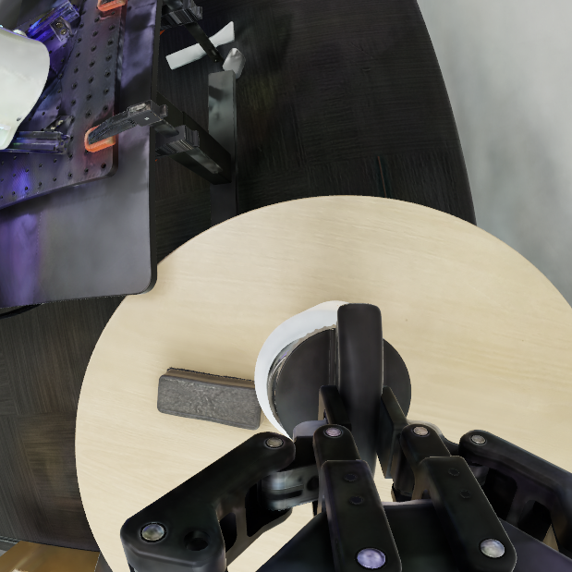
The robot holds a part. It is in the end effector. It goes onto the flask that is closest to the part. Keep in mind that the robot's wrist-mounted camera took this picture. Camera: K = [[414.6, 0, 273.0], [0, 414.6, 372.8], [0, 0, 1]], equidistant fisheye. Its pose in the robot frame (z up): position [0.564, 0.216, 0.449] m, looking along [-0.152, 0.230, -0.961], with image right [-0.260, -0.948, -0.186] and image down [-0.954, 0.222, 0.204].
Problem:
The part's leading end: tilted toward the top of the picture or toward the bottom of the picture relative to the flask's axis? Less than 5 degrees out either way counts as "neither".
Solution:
neither
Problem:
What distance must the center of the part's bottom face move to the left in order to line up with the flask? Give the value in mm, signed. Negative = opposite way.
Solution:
11.7
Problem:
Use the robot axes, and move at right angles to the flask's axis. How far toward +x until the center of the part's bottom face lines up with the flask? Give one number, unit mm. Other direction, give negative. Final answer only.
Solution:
-3.0
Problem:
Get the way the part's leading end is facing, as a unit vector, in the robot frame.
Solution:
[0.02, 0.15, -0.99]
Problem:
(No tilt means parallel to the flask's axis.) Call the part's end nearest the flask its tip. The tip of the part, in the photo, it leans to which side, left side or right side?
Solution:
left
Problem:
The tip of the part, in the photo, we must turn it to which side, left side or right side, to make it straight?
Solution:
right
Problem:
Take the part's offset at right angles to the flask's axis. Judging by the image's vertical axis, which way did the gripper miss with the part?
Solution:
Up
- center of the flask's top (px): (318, 395)
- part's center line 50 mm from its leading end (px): (354, 414)
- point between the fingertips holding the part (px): (353, 406)
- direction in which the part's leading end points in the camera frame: [0.03, -0.19, 0.98]
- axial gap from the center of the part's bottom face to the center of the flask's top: 6.0 mm
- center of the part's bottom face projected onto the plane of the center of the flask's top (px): (340, 385)
